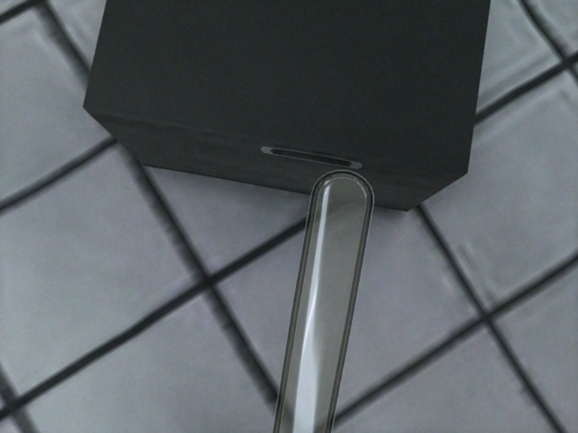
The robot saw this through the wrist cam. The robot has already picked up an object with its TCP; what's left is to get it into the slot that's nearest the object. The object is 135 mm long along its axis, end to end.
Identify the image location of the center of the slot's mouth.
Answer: [311, 157]
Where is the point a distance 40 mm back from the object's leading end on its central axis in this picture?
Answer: [307, 403]
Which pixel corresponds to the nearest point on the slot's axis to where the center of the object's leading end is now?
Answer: [311, 159]
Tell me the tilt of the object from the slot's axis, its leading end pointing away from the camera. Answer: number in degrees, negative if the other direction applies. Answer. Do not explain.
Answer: -11
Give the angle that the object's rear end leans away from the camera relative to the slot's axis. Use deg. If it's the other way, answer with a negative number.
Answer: +11
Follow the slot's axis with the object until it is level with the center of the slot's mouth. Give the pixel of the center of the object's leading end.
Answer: [347, 168]
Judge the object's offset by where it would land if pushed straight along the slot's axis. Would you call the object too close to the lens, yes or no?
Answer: No
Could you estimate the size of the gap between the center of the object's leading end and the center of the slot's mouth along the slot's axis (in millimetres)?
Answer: 0.4 mm
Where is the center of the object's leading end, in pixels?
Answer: [347, 170]
